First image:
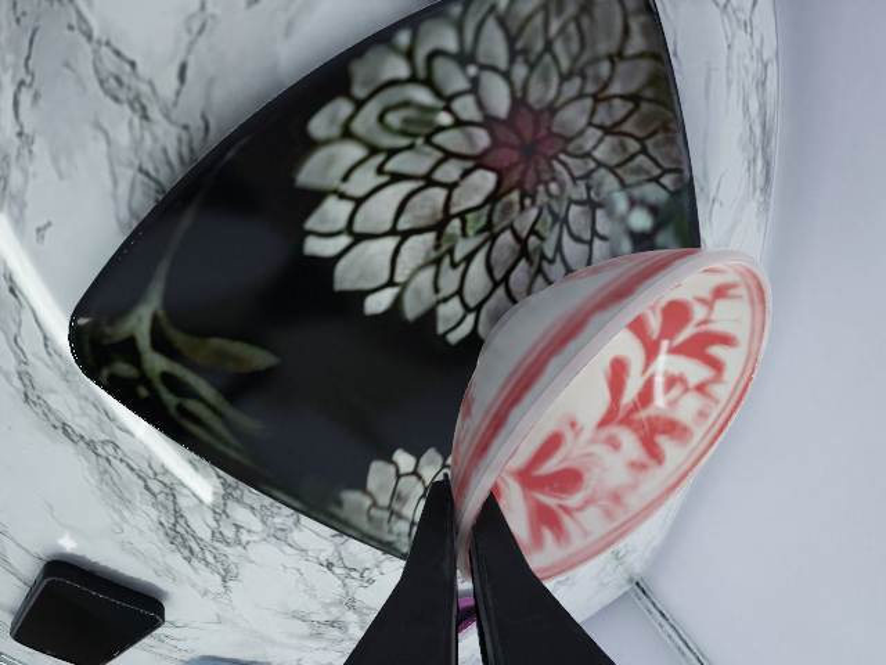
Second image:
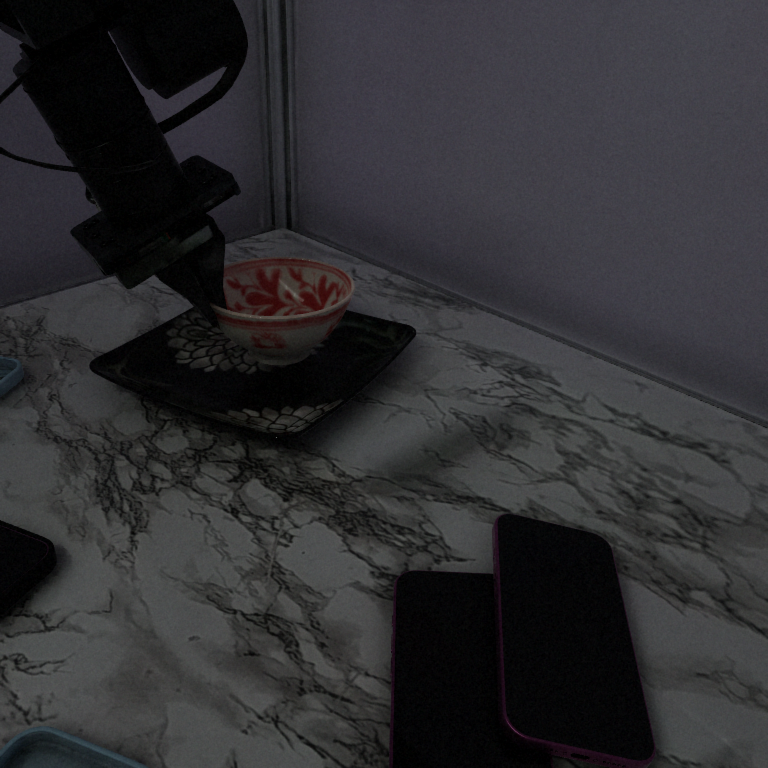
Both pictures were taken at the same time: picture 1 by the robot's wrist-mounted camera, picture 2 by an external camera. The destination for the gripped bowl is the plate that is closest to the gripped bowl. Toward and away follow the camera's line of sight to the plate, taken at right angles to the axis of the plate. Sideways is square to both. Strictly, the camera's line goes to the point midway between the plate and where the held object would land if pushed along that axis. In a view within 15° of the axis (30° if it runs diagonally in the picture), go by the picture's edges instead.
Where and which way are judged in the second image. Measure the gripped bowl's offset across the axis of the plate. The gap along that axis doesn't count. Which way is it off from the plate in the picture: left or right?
Right

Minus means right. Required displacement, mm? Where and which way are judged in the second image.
14.5 mm

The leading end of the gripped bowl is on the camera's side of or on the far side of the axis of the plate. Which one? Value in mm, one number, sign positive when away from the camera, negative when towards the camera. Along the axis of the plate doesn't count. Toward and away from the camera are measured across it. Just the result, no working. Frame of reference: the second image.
-4.4

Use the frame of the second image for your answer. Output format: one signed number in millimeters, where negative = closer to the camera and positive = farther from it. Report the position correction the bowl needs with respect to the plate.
4.4

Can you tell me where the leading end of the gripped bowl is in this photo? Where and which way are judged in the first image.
(536, 352)

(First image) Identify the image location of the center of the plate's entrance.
(510, 335)

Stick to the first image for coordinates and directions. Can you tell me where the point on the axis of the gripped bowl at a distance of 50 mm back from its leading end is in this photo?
(634, 442)

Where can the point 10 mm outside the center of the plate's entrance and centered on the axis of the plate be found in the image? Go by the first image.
(527, 351)

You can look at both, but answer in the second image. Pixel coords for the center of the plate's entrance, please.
(261, 349)

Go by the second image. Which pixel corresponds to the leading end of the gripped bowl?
(280, 351)

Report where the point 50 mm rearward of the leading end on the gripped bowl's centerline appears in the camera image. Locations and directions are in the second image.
(277, 292)

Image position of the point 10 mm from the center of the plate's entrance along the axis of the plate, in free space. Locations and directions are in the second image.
(261, 338)

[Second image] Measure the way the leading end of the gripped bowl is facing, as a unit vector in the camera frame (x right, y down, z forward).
[-0.03, 0.86, 0.50]

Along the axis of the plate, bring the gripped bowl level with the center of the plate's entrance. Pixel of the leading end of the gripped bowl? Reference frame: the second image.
(280, 351)

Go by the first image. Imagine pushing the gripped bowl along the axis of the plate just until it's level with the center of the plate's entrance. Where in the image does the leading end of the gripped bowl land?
(535, 351)

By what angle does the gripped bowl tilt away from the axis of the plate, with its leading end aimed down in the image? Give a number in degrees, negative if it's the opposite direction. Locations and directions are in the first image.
1

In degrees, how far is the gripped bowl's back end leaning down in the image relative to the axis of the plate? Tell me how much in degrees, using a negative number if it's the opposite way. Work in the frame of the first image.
-1
